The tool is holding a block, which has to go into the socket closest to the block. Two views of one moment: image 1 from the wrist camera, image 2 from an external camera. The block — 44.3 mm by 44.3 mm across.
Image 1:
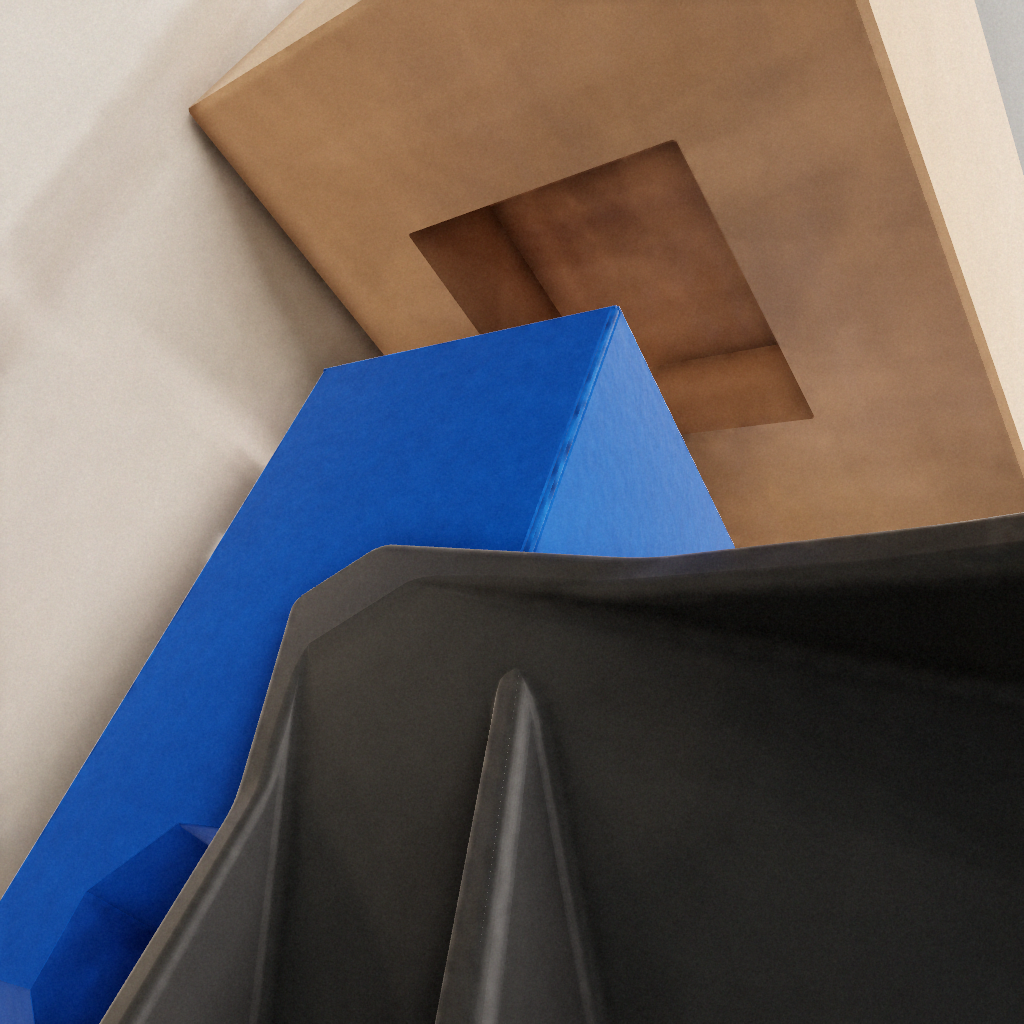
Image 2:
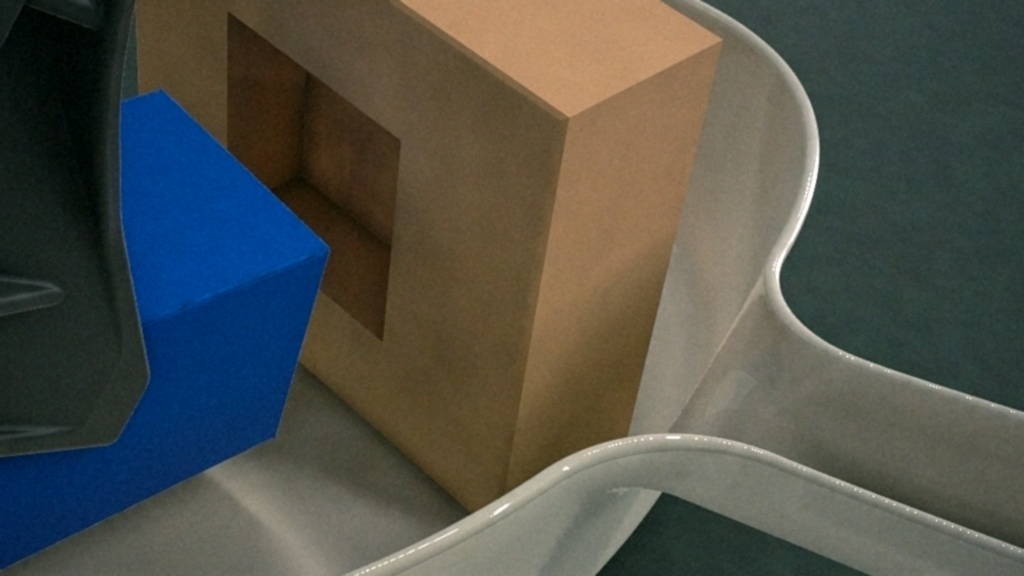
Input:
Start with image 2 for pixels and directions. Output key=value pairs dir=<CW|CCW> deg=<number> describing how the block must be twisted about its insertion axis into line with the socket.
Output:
dir=CCW deg=6
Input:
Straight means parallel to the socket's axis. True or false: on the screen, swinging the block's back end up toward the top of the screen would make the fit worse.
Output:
True
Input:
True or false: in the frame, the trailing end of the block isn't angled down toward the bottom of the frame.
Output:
True
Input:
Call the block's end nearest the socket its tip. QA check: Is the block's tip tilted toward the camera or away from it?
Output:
The tip is tilted 6° away from the camera.
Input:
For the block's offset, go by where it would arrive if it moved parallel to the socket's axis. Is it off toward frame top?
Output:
No
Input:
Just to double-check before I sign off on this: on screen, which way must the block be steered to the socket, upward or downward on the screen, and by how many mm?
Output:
Upward, 6.9 mm
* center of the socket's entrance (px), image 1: (607, 324)
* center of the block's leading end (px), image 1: (533, 461)
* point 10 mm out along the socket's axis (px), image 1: (581, 372)
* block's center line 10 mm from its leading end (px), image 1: (512, 516)
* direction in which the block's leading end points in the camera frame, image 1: [0.29, -0.75, 0.59]
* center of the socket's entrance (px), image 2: (306, 179)
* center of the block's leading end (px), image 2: (219, 265)
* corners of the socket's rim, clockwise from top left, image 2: (227, 10), (401, 140), (382, 342), (226, 211)
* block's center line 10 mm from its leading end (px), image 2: (171, 284)
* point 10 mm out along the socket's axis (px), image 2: (261, 200)
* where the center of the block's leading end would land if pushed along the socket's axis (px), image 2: (321, 215)
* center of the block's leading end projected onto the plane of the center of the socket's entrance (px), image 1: (592, 353)
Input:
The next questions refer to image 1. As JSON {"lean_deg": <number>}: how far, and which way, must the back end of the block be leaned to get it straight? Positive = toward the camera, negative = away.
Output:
{"lean_deg": -5}
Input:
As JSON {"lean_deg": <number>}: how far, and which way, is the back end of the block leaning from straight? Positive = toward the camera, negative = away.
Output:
{"lean_deg": 5}
